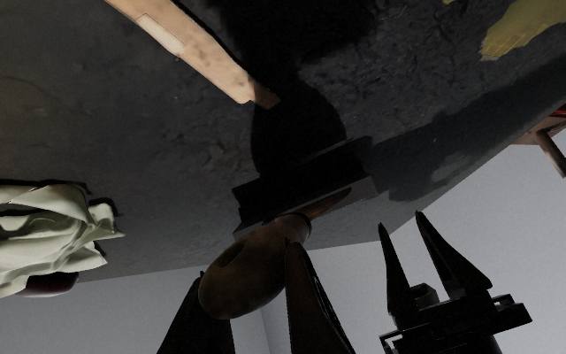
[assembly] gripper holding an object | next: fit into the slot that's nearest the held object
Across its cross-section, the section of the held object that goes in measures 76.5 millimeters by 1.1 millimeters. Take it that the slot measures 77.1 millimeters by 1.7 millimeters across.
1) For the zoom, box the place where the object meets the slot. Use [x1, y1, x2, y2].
[180, 124, 410, 354]
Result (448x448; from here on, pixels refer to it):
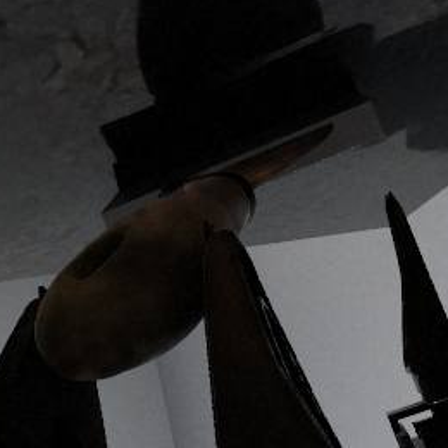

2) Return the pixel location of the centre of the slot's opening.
[244, 161]

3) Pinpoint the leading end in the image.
[245, 163]

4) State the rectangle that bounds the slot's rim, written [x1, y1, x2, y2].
[158, 124, 333, 195]

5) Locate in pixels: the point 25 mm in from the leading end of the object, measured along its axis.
[239, 172]

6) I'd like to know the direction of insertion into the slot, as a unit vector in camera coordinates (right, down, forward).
[0.07, -0.10, 0.99]

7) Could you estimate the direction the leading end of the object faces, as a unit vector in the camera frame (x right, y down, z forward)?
[0.16, -0.05, 0.99]

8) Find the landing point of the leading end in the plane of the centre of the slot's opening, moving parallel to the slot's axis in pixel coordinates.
[246, 162]

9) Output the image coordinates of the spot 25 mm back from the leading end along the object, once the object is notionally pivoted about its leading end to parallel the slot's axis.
[245, 176]

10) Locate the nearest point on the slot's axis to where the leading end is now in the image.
[244, 162]

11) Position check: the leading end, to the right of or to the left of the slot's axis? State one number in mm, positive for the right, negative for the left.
0.5

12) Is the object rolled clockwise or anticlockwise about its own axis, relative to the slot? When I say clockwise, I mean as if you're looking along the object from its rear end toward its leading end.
Anticlockwise

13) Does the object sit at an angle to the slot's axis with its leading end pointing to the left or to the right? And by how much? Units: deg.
5.3° right

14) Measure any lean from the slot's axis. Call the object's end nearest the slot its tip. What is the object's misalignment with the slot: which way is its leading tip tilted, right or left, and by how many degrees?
Right, 5.3 degrees

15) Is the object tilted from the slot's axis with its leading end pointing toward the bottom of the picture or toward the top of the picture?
Down

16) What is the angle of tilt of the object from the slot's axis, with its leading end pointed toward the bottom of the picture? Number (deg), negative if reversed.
3.2
